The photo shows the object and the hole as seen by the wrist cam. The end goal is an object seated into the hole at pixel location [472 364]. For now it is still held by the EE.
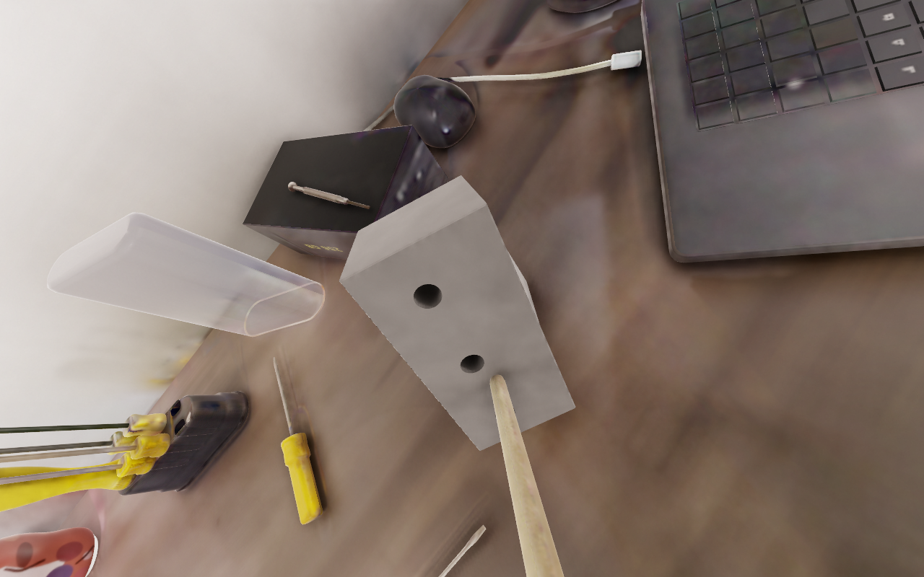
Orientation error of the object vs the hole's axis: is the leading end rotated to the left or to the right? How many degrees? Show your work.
Leading end at (496, 377)
50 mm back along its center line: (538, 548)
If it were straight, that would be at (554, 544)
The difference has a component of 16.8 px to the left
At about 4.56 px/mm, that's 16.8 / 4.56 = 3.7 mm
Its tail end leans asin(3.7 / 50) = 4° that way, so its leading end points to the right
=> right, 4°

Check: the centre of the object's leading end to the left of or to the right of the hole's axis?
right

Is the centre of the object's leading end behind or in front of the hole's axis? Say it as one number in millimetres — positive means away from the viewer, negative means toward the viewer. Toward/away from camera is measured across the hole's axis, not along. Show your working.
Leading end at (496, 377), hole at (472, 364)
Gap along the axis ≈ 0.5 mm
Pushed straight in, it lands at (495, 376)
Its miss has a component of 19.0 px away from the viewer
Scale that way ≈ 2.04 px/mm
Offset = 19.0 / 2.04 = 9.3 mm
=> 9.3
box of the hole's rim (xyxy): [460, 354, 484, 373]
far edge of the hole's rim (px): (475, 372)
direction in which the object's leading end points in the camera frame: [-0.09, -0.50, 0.86]
